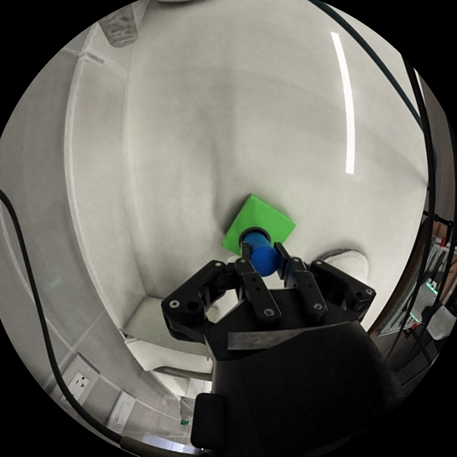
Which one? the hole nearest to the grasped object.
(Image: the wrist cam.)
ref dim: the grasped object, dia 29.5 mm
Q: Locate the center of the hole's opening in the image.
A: (254,242)
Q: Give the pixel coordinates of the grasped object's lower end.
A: (254,243)
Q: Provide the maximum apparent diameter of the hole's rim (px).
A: 28 px
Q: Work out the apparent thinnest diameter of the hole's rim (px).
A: 25 px
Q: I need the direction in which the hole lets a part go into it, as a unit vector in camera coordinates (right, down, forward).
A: [0.12, -0.35, 0.93]
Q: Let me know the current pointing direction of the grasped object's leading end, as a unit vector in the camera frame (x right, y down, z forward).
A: [0.00, -0.19, 0.98]
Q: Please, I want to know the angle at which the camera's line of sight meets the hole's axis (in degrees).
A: 25 degrees
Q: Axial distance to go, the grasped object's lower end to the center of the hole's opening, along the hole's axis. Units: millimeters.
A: Hard to tell at this size: about 1 to 23 mm. A closer look would help.
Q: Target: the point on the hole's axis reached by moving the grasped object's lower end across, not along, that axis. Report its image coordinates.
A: (254,243)
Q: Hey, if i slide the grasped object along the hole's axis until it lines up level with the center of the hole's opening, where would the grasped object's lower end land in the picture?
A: (254,242)
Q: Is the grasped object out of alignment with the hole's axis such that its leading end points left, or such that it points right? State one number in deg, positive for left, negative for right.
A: 8
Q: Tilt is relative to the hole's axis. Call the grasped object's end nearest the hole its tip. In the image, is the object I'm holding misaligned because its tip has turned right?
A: No
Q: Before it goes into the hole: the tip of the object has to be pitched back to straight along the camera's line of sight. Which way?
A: Toward the lens
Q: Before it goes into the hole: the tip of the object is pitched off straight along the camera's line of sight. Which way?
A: Away from the lens
